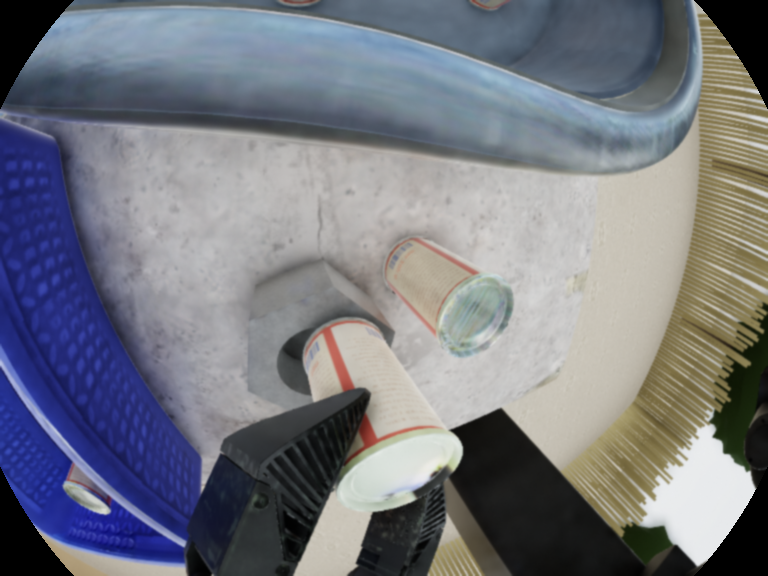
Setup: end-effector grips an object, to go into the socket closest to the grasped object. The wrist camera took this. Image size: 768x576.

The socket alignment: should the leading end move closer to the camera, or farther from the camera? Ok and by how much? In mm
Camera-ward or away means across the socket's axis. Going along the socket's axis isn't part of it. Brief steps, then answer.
Leading end at [345, 355], socket at [319, 364]
Gap along the axis ≈ 4.3 mm
Pushed straight in, it lands at [343, 351]
Its miss has a component of 5.8 px closer to the camera
Scale that way ≈ 1.31 px/mm
Offset = 5.8 / 1.31 = 4.4 mm
Final answer: 4.4 mm farther
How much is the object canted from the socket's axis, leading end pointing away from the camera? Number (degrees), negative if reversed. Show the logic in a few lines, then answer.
If it were straight, the object would be seen about 37° from end-on
It's seen about 36° from end-on
Its tail end leans 37 - 36 = 1° closer to the camera, so its leading end points farther from the camera
Final answer: 1
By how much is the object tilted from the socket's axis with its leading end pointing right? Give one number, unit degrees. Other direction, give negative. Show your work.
Leading end at [345, 355]
50 mm back along its center line: [371, 413]
If it were straight, that would be at [369, 415]
The difference has a component of 2.2 px right
At about 2.16 px/mm, that's 2.2 / 2.16 = 1.0 mm
Its tail end leans asin(1.0 / 50) = 1° that way, so its leading end points left
Final answer: -1
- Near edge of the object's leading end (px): [335, 318]
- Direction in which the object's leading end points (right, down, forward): [-0.34, -0.35, 0.87]
